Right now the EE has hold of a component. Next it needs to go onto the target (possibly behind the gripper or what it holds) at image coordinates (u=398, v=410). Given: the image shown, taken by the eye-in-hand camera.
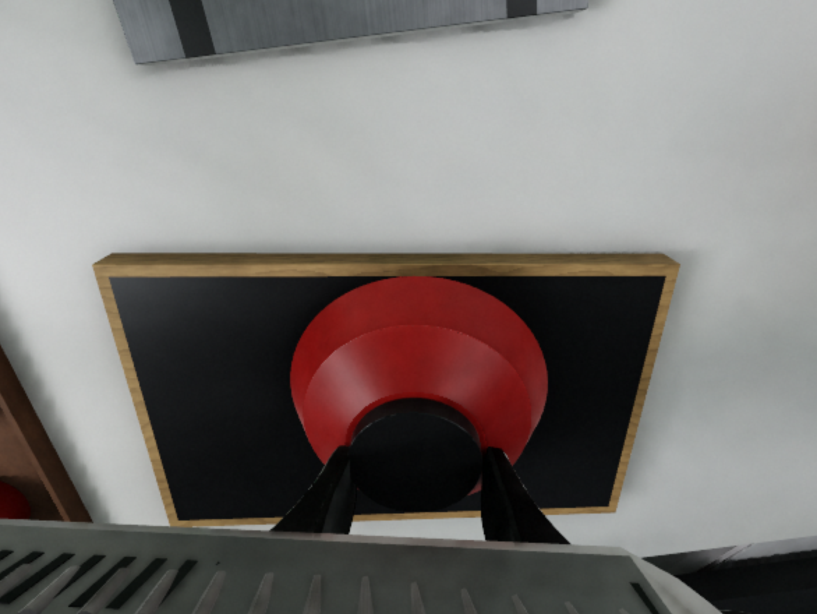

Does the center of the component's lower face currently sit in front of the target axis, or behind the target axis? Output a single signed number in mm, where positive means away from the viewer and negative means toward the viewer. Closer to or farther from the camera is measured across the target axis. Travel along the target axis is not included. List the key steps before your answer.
Leading end at (418, 393), target at (398, 410)
Gap along the axis ≈ 13.1 mm
Pushed straight on, it lands at (417, 376)
Its miss has a component of 33.4 px toward the viewer
Scale that way ≈ 1.86 px/mm
Offset = 33.4 / 1.86 = 18.0 mm
Final answer: -18.0
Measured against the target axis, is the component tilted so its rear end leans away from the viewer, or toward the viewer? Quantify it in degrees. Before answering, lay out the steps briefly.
Leading end at (418, 393)
30 mm back along its center line: (415, 445)
If it were straight, that would be at (422, 442)
The difference has a component of 2.4 px away from the viewer
At about 2.19 px/mm, that's 2.4 / 2.19 = 1.1 mm
Its rear end leans asin(1.1 / 30) = 2° that way, so its leading end points toward the viewer
Final answer: 2° away
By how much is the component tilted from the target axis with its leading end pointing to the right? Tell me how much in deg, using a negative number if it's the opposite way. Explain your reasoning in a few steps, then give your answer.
Leading end at (418, 393)
30 mm back along its center line: (415, 445)
If it were straight, that would be at (422, 442)
The difference has a component of 6.2 px to the left
At about 2.8 px/mm, that's 6.2 / 2.8 = 2.2 mm
Its rear end leans asin(2.2 / 30) = 4° that way, so its leading end points to the right
Final answer: 4
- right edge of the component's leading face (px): (546, 394)
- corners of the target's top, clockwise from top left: (89, 263), (682, 263), (616, 513), (169, 528)
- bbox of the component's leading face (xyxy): [291, 275, 547, 485]
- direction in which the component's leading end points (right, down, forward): [0.02, -0.46, 0.89]
